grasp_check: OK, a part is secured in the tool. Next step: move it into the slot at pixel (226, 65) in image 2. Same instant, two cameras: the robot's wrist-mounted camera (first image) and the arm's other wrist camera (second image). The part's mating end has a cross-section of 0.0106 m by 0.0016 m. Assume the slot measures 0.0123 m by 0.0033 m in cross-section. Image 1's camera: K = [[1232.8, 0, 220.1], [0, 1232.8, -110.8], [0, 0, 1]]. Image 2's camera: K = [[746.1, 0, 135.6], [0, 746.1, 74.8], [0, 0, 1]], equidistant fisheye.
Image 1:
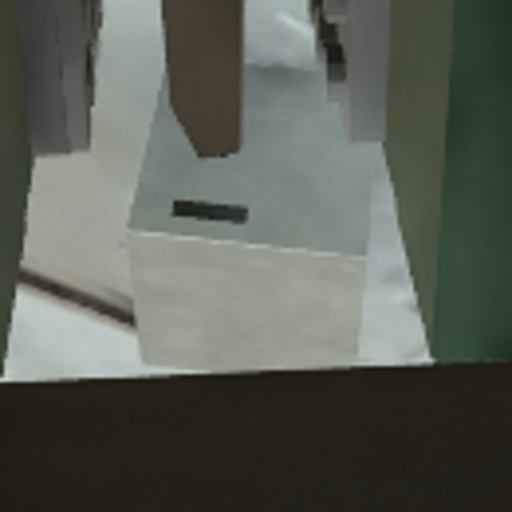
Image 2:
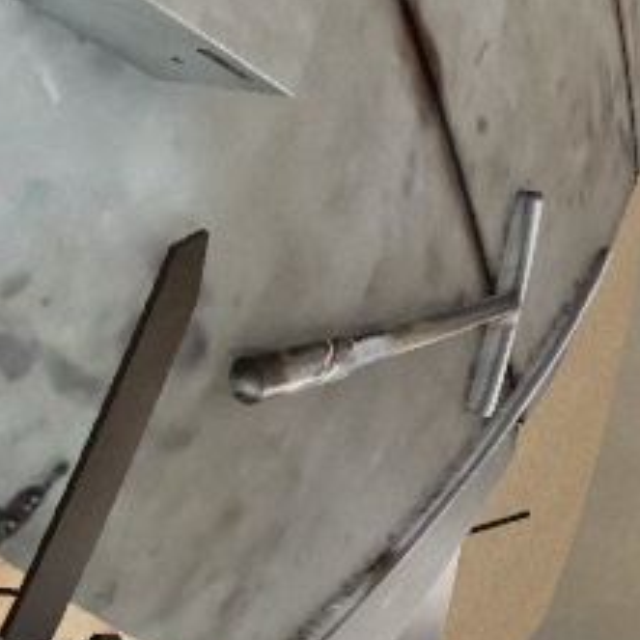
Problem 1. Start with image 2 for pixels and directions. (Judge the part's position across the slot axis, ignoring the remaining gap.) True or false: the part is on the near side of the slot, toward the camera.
True

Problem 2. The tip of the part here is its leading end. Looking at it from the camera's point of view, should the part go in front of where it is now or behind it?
behind

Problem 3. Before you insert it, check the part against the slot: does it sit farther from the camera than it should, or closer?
Closer

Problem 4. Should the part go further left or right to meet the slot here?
left

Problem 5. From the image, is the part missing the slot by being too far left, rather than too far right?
No

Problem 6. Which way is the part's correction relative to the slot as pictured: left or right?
Left
